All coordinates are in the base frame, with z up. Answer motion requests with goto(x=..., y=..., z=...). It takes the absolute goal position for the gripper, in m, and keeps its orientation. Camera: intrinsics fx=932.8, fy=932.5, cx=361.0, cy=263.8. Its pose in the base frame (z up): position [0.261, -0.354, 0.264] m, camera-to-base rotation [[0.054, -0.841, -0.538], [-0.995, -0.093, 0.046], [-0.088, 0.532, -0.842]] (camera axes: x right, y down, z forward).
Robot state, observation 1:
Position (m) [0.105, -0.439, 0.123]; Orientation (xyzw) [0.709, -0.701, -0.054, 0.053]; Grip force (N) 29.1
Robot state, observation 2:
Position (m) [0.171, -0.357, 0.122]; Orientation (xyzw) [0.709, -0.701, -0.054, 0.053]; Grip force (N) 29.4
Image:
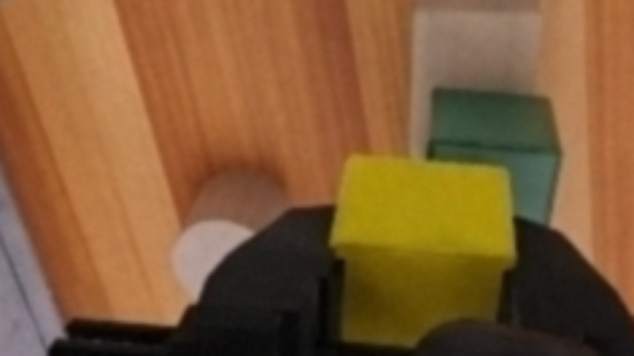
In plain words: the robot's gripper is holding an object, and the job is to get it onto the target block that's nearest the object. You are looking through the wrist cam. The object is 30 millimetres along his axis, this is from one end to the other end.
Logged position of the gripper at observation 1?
[0.105, -0.439, 0.123]

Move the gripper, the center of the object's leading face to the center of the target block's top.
goto(x=0.163, y=-0.371, z=0.096)

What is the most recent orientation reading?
[0.709, -0.701, -0.054, 0.053]

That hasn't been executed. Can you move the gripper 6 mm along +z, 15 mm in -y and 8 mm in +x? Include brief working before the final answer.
Now at [0.171, -0.357, 0.122]
Move by [0.008, -0.015, 0.006]
x: 0.171 + 0.008 = 0.179
y: -0.357 - 0.015 = -0.372
z: 0.122 + 0.006 = 0.128
So: goto(x=0.179, y=-0.372, z=0.128)
